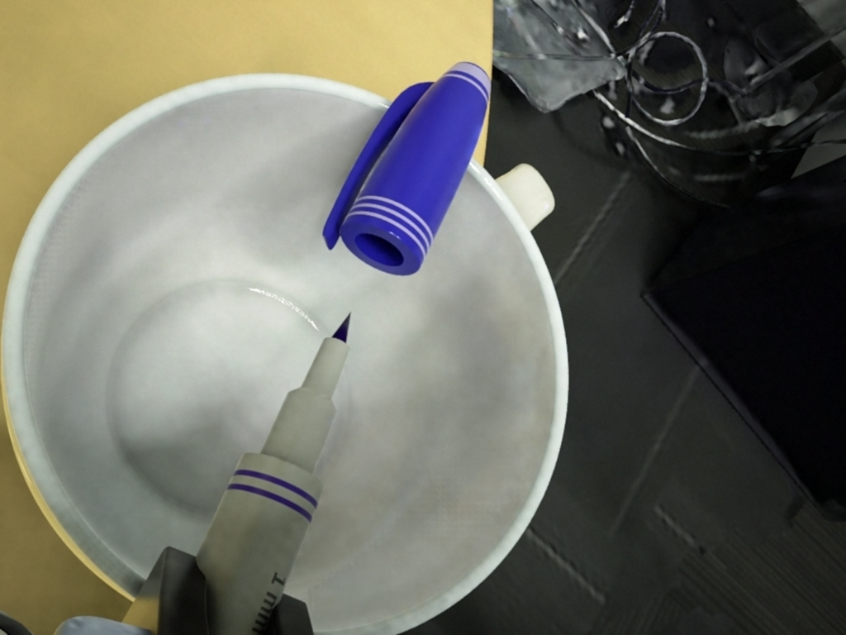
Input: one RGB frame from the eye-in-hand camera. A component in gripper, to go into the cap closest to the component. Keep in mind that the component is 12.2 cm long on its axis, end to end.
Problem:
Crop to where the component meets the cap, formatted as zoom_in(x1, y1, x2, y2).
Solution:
zoom_in(230, 210, 460, 440)
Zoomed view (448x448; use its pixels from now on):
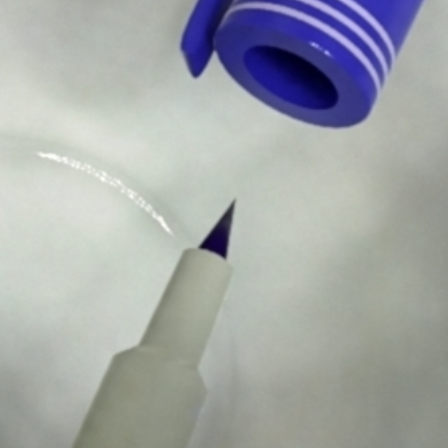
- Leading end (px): [236, 197]
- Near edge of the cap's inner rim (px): [301, 57]
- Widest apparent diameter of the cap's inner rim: 105 px
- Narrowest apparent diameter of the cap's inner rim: 46 px
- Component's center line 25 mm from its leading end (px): [144, 415]
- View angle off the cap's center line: 64 deg
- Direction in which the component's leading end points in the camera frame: [0.31, -0.83, 0.47]
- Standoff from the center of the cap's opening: 14.1 mm
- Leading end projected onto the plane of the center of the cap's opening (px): [293, 87]

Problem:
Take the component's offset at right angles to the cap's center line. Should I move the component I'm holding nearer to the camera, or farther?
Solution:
I should move it nearer.

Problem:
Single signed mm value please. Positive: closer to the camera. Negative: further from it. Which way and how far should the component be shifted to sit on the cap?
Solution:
1.6

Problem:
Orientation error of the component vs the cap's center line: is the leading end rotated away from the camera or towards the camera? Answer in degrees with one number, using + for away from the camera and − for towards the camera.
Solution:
+5

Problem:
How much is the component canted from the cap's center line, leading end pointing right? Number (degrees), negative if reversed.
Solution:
-4

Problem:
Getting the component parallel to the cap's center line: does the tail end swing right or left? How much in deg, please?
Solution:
Left, 4 deg
